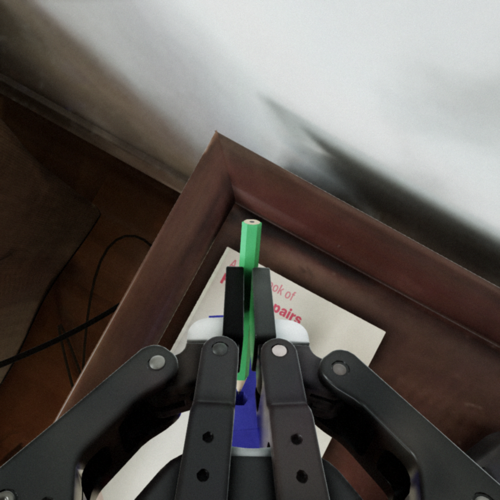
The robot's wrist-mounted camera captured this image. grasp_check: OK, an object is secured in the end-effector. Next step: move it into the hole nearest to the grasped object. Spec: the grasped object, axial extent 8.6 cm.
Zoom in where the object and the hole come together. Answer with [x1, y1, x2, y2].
[180, 340, 280, 440]
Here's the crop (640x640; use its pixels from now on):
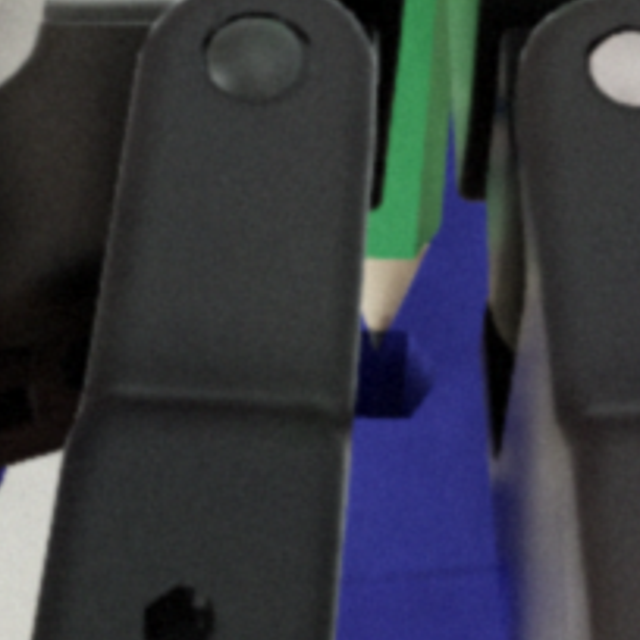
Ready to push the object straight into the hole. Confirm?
No. Tilt the object's back end 9° closer to the camera, pivoting on its leading end. Then push it straight in.
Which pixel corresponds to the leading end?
(376, 349)
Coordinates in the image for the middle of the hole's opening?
(379, 373)
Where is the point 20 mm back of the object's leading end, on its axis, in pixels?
(393, 128)
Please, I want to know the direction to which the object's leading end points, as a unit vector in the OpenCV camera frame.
[-0.07, 0.92, 0.38]
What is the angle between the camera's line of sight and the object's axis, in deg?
48°
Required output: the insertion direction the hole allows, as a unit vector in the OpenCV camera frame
[-0.06, 0.85, 0.52]
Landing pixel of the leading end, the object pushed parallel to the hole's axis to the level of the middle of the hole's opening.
(374, 371)
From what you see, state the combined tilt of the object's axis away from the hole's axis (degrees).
9°
